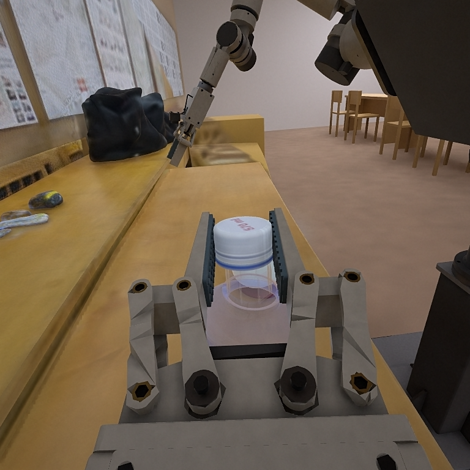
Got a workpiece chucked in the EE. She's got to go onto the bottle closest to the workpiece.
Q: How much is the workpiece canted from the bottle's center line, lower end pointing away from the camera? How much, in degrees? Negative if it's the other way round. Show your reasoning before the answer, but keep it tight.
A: Lower end at x=244, y=257
20 mm back along its center line: x=242, y=225
If it were straight, that would be at x=242, y=227
The difference has a component of 1.7 px further from the camera
At about 0.76 px/mm, that's 1.7 / 0.76 = 2.2 mm
Its rear end leans asin(2.2 / 20) = 6° that way, so its lower end points nearer to the camera
=> -6
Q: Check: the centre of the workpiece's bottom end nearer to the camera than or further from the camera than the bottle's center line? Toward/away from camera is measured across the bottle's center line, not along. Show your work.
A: Lower end at x=244, y=257, bottle at x=247, y=265
Gap along the axis ≈ 3.7 mm
Pushed straight on, it lands at x=244, y=263
Its miss has a component of 2.7 px further from the camera
Scale that way ≈ 0.92 px/mm
Offset = 2.7 / 0.92 = 2.9 mm
=> Further
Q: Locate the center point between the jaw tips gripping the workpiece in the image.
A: x=242, y=225
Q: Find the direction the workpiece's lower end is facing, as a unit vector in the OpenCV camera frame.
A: [0.07, 0.94, 0.35]
